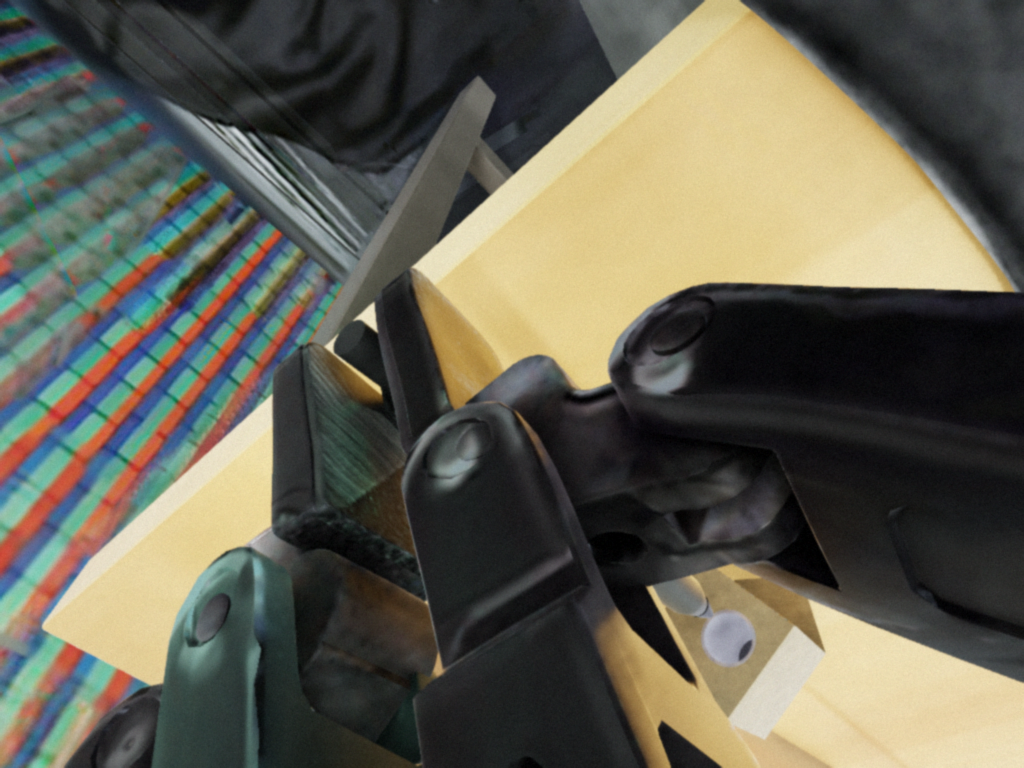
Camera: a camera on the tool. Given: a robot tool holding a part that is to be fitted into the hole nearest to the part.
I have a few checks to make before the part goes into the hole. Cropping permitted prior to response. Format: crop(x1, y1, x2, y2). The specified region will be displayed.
crop(650, 560, 810, 720)
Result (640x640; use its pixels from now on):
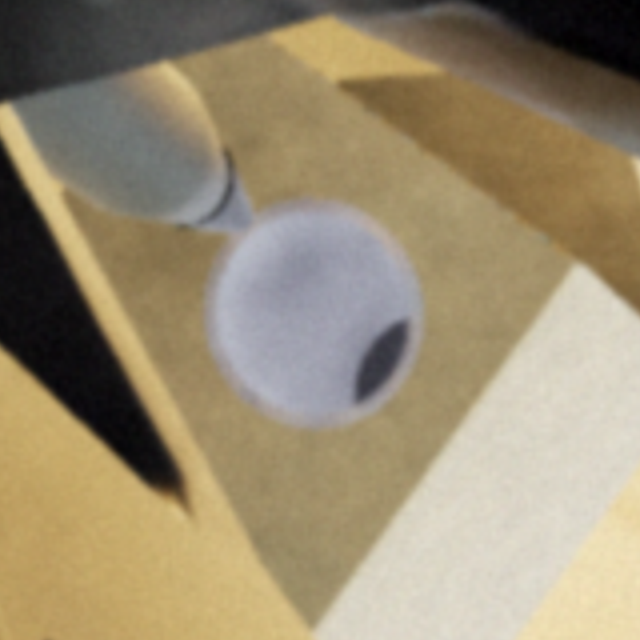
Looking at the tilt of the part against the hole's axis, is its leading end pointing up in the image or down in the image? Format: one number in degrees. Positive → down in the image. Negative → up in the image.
1
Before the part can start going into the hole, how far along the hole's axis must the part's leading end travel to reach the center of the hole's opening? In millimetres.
9.9 mm
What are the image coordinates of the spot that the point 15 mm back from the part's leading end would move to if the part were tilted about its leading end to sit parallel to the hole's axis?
(155, 156)
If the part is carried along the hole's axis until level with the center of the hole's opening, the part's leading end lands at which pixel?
(287, 253)
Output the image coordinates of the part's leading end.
(238, 217)
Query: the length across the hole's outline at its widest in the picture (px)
205
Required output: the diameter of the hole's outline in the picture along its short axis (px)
193
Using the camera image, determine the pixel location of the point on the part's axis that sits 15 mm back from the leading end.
(155, 153)
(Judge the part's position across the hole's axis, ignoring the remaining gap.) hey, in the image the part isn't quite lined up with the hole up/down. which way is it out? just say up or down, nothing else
up
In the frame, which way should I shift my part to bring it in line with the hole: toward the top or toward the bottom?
bottom
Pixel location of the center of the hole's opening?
(311, 311)
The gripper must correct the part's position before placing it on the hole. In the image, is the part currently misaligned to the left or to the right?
To the left
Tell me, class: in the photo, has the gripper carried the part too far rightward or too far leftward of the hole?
It has carried it too far leftward.
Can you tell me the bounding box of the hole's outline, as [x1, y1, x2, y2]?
[215, 210, 410, 415]
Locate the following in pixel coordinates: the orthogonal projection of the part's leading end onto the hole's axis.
(261, 276)
